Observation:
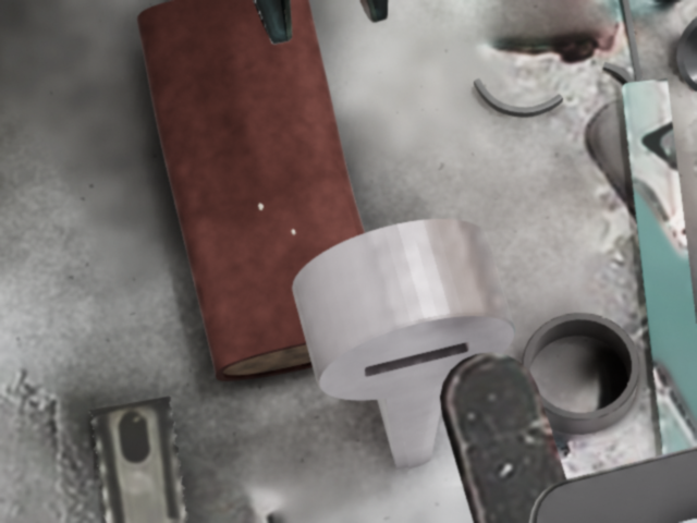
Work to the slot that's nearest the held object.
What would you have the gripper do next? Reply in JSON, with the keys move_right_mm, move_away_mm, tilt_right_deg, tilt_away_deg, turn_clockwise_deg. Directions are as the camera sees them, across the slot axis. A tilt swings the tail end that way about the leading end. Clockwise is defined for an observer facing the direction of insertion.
{"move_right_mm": -11.6, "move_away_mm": 3.0, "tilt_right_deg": 0, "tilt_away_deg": 2, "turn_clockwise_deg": 3}
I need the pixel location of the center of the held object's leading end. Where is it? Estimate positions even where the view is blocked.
x=476, y=356
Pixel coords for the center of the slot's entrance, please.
x=417, y=359
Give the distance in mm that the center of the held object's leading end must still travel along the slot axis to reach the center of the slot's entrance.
4 mm
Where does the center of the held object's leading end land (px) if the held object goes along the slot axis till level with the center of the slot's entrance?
x=471, y=338
